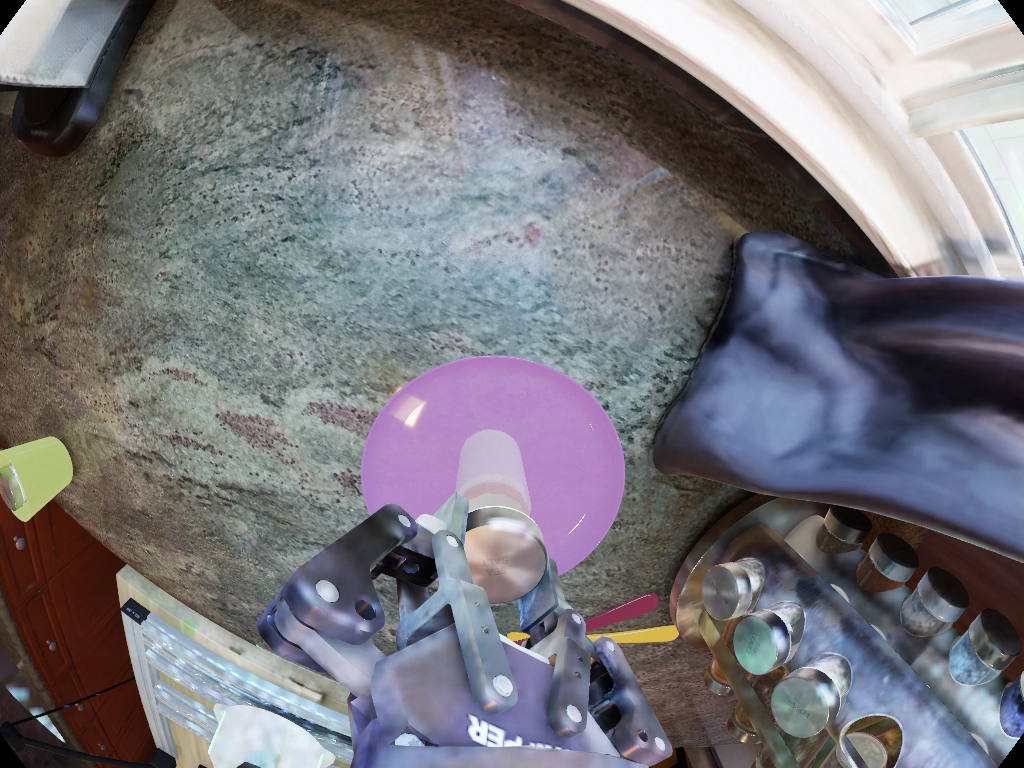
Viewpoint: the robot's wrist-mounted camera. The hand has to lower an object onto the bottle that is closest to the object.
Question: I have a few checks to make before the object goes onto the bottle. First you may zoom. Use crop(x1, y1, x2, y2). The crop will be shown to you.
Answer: crop(400, 430, 610, 640)
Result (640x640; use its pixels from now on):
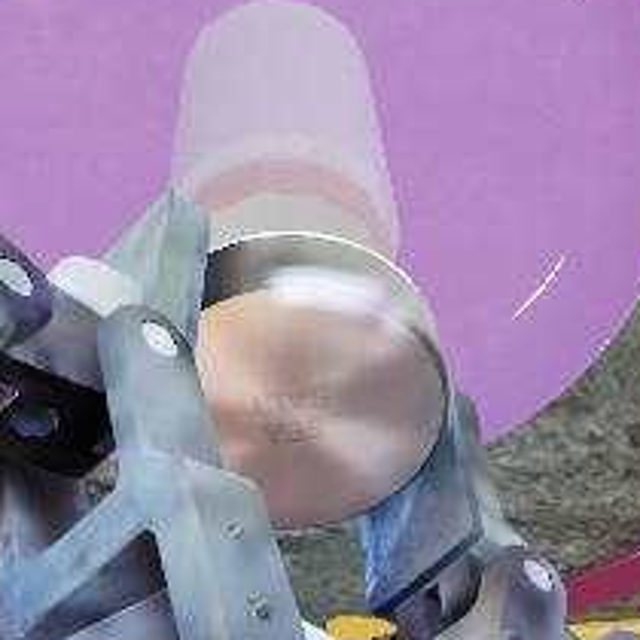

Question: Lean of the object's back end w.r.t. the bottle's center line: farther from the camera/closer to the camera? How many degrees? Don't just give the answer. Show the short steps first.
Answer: If it were straight, the object would be seen about 36° from end-on
It's seen about 34° from end-on
Its back end leans 36 - 34 = 2° closer to the camera, so its leading end points farther from the camera
Answer: Closer, 2°

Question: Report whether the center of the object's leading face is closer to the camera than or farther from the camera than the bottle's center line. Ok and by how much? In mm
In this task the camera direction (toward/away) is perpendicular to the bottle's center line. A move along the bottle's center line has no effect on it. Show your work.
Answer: Leading end at (287, 360), bottle at (282, 282)
Gap along the axis ≈ 32.1 mm
Pushed straight on, it lands at (283, 251)
Its miss has a component of 31.1 px closer to the camera
Scale that way ≈ 4.96 px/mm
Offset = 31.1 / 4.96 = 6.3 mm
Answer: Closer, 6.3 mm

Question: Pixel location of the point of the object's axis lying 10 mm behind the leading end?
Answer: (290, 399)

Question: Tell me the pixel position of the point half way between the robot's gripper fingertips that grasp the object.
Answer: (285, 329)

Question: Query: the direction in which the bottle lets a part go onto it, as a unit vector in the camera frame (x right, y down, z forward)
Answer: [-0.06, -0.23, 0.97]

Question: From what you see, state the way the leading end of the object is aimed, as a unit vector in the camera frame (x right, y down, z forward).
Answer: [-0.08, -0.21, 0.97]

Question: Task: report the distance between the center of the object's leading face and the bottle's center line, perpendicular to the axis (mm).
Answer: 6.3 mm
